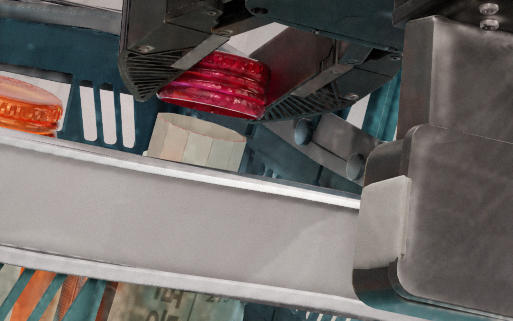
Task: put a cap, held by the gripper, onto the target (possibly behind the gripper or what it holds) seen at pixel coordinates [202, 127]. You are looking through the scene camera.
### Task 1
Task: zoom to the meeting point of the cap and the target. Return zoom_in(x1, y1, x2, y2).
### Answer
zoom_in(120, 10, 280, 170)
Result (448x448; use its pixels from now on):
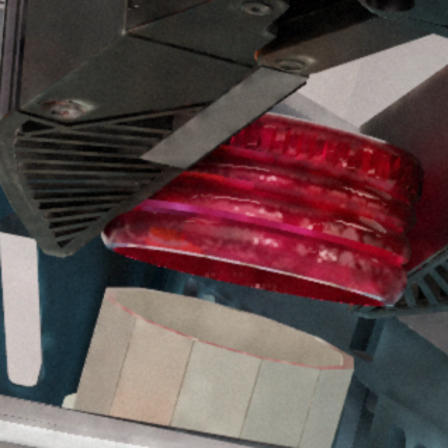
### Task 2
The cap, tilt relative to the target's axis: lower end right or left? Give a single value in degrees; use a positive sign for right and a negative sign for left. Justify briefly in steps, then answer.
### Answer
Lower end at (248, 278)
10 mm back along its center line: (264, 200)
If it were straight, that would be at (270, 202)
The difference has a component of 6.2 px left
At about 8.03 px/mm, that's 6.2 / 8.03 = 0.8 mm
Its tail end leans asin(0.8 / 10) = 5° that way, so its lower end points right
So: 5
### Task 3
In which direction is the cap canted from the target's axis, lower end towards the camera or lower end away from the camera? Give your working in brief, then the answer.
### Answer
If it were straight, the cap would be seen about 81° from end-on
It's seen about 93° from end-on
Its tail end leans 93 - 81 = 12° away from the camera, so its lower end points towards the camera
So: Towards
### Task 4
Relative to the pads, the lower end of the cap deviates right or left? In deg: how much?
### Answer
0°
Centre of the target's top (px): (230, 327)
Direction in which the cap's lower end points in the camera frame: [-0.20, 0.98, -0.04]
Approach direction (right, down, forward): [-0.28, 0.94, 0.17]
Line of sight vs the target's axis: 80°
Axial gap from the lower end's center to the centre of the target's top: 6.6 mm
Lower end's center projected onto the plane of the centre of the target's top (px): (234, 328)
